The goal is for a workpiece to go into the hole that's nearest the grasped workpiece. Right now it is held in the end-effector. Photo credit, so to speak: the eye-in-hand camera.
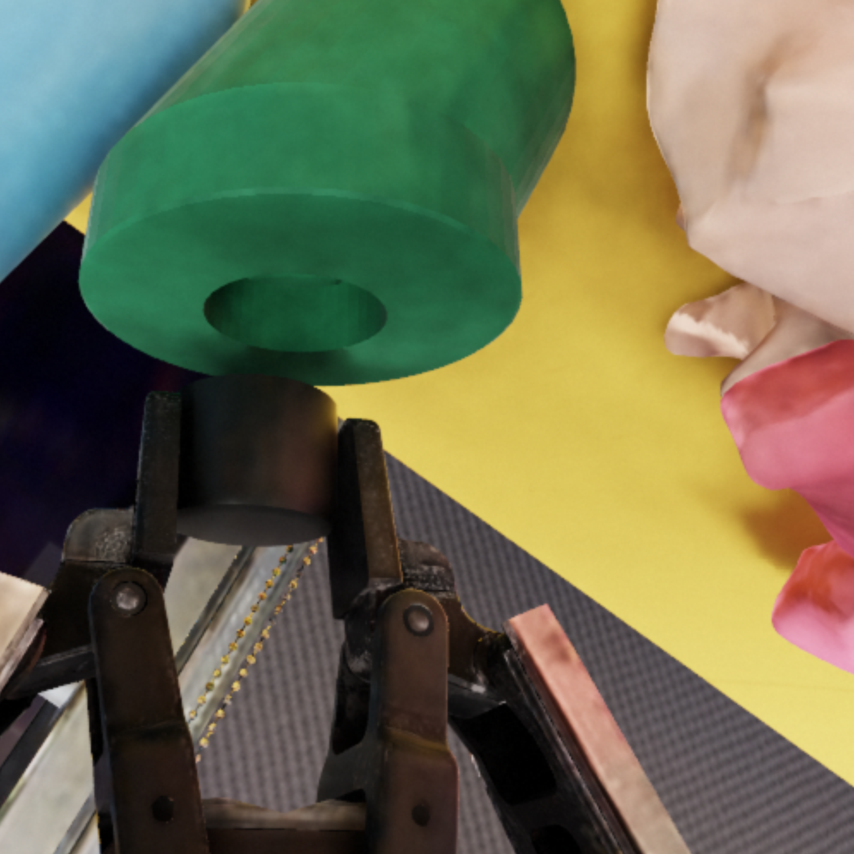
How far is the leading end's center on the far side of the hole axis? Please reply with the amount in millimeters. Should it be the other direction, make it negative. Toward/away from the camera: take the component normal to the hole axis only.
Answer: 17

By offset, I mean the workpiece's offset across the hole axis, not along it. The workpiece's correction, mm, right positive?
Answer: 8 mm

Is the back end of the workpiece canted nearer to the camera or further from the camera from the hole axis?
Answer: Nearer

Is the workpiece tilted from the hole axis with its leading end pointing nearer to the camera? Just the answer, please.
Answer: No

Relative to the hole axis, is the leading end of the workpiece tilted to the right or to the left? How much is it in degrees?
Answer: Left, 1°

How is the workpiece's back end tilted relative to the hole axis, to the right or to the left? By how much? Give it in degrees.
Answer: Right, 1°

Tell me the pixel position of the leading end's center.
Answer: (253, 409)

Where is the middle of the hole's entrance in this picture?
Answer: (294, 317)

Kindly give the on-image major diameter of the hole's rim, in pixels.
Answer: 184 px

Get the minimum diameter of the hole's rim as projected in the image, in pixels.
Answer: 78 px

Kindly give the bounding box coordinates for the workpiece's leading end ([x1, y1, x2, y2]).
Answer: [170, 374, 336, 437]

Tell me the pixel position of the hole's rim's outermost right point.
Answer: (386, 322)

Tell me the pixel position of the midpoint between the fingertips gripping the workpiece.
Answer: (253, 423)

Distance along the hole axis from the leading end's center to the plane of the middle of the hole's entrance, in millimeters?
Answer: 16 mm

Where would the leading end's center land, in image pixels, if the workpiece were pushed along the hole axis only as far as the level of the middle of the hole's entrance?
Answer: (258, 345)
